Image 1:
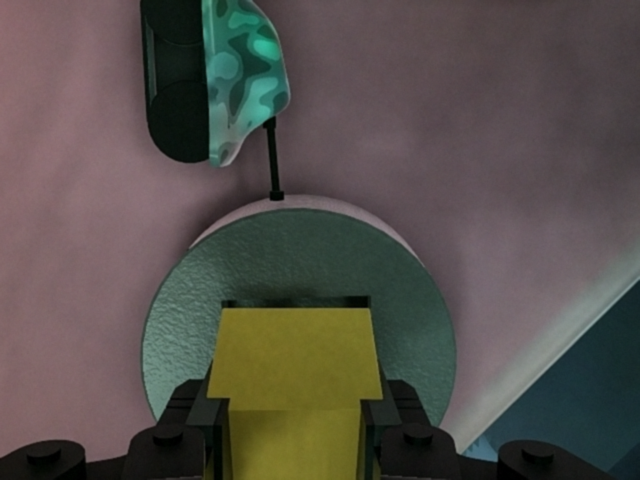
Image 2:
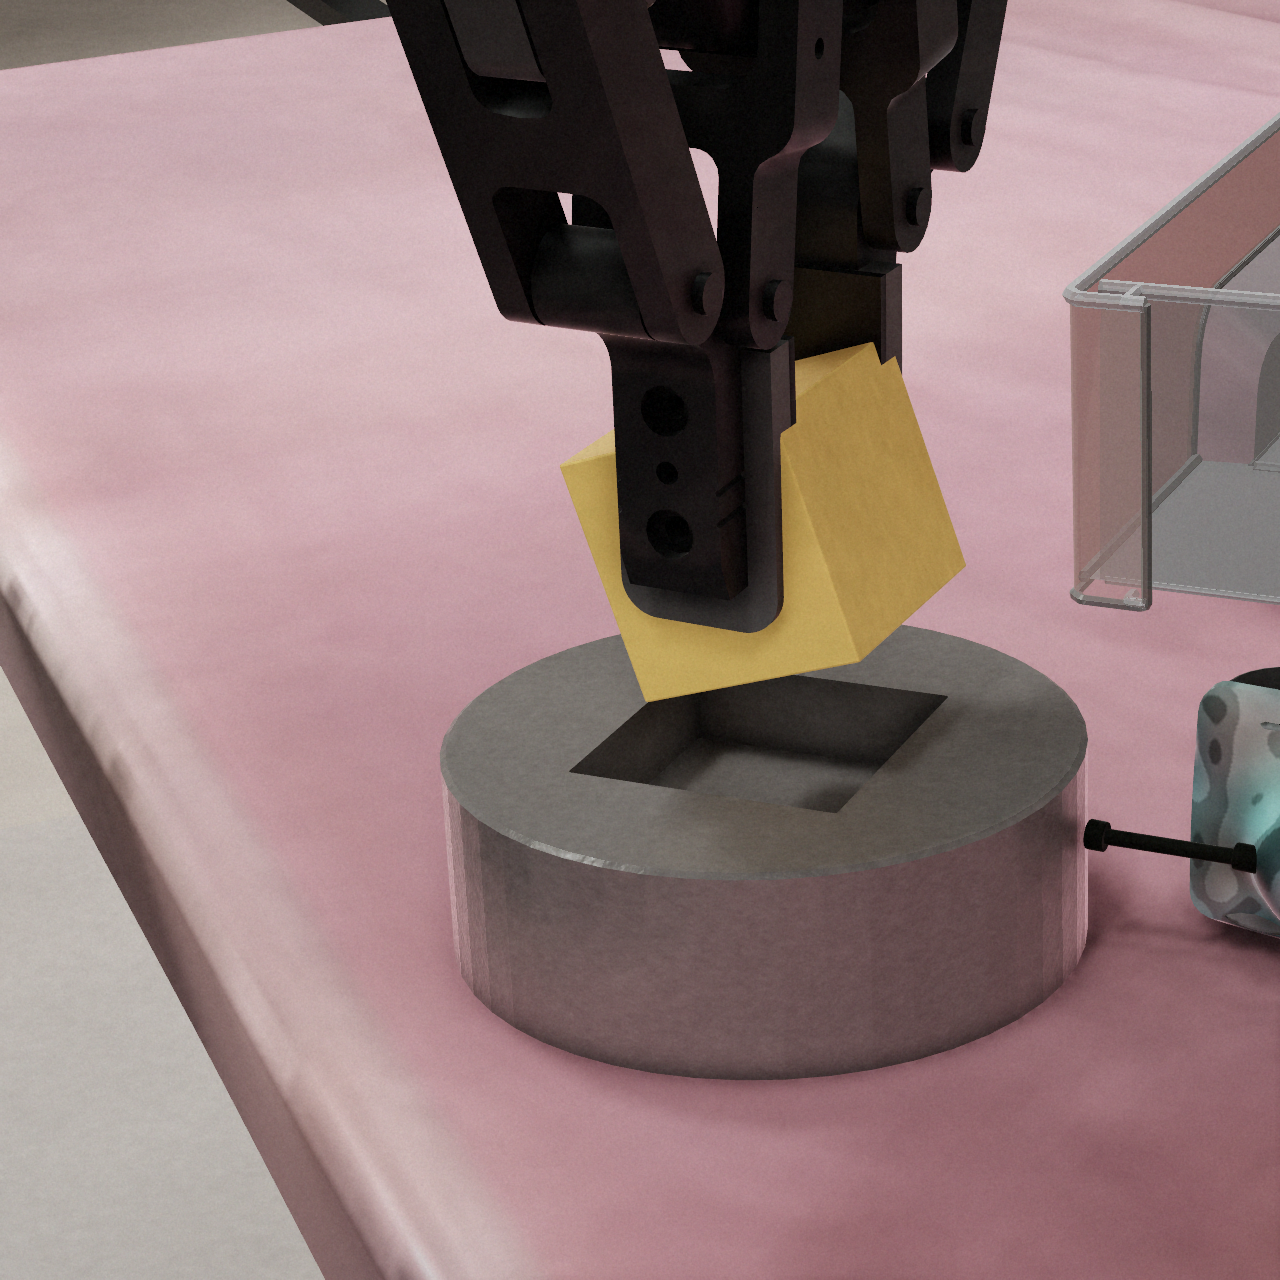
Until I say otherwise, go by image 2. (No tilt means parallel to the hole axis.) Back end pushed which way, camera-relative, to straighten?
Toward the camera.
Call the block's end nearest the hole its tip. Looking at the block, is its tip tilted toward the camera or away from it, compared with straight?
toward
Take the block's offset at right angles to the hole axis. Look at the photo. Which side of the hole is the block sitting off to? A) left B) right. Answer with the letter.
B
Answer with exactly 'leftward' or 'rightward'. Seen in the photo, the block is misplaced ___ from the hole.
rightward
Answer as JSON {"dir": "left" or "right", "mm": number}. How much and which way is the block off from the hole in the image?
{"dir": "right", "mm": 7}
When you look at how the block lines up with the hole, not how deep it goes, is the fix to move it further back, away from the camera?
Yes
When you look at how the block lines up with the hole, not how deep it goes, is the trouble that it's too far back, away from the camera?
No
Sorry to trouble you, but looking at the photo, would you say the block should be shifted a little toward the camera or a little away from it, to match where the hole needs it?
away
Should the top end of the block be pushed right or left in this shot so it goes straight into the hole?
Right.
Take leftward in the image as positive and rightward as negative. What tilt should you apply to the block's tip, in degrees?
17°
